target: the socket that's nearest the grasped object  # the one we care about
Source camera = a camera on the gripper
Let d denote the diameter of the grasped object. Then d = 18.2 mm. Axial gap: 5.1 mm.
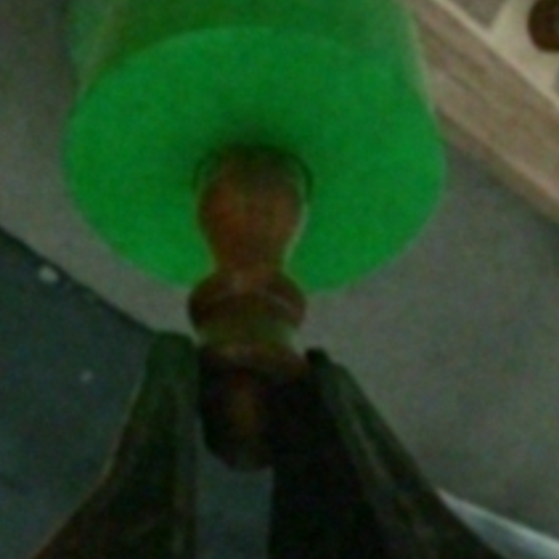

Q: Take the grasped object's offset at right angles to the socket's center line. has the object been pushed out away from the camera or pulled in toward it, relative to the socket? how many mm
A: pulled in toward the camera, 5.4 mm
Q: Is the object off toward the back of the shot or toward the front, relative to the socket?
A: Toward the front
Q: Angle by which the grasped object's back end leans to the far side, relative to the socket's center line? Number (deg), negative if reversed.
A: -6
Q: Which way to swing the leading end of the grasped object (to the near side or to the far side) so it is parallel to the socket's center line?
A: Near side
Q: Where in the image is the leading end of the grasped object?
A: [251, 184]
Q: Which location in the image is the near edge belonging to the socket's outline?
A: [254, 142]
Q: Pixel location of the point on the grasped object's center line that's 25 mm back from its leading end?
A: [248, 287]
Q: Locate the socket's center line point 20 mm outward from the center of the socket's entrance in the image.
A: [247, 270]
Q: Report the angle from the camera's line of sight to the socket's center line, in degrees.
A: 45°
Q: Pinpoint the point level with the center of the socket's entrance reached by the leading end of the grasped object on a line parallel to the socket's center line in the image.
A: [252, 164]
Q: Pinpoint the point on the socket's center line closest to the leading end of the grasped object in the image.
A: [251, 206]
